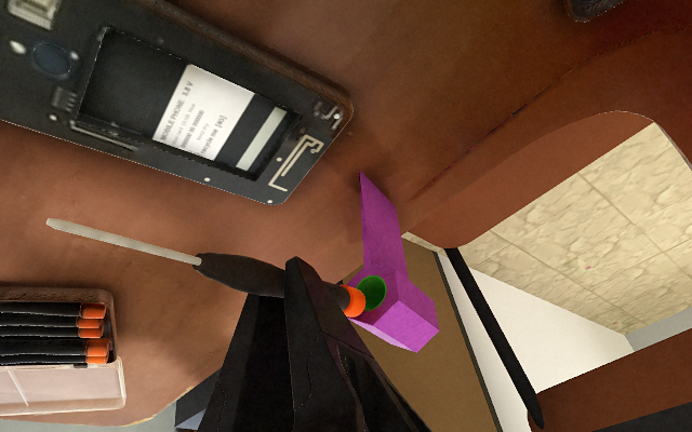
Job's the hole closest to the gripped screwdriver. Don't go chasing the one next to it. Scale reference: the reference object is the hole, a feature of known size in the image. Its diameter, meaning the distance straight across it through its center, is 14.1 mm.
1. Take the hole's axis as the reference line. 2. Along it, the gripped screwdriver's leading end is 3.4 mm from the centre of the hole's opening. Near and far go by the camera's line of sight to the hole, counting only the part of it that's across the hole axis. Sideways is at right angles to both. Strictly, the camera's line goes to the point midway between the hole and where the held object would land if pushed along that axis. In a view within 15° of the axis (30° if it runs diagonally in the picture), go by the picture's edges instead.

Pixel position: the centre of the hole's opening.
(369, 292)
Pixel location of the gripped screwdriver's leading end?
(354, 303)
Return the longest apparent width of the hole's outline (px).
35 px
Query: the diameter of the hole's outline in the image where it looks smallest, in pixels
27 px
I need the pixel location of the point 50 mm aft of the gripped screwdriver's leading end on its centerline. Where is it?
(280, 283)
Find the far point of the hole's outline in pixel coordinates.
(358, 285)
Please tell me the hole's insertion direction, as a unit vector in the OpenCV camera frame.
[0.54, 0.48, 0.69]
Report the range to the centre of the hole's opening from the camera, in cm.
19.1 cm
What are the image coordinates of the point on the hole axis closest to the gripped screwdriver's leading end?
(365, 289)
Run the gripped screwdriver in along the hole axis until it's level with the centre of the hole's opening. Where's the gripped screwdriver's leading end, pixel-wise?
(358, 305)
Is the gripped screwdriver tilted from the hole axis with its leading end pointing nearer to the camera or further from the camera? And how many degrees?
Further, 12°
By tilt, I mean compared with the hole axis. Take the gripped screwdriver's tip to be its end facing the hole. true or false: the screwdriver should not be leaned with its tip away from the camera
true
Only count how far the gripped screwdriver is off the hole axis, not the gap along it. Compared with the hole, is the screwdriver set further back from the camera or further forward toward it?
Further back
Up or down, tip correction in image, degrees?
Down 8°
